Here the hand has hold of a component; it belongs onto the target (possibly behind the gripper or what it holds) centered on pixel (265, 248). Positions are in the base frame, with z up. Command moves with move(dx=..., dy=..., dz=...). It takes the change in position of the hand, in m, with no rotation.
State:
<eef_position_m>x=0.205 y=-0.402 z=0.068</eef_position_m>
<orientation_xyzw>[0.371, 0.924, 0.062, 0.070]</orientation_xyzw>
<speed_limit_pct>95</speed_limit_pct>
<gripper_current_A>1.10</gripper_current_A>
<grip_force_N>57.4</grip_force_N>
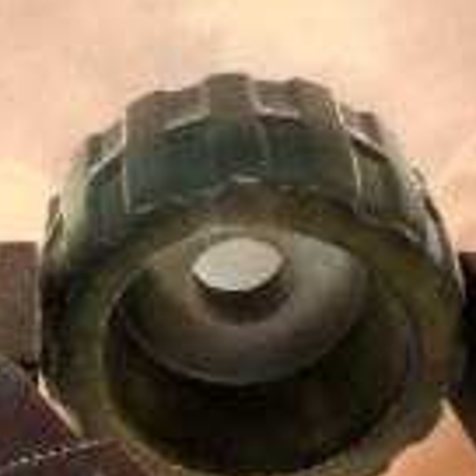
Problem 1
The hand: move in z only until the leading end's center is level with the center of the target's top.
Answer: move(dx=0.000, dy=0.000, dz=-0.001)
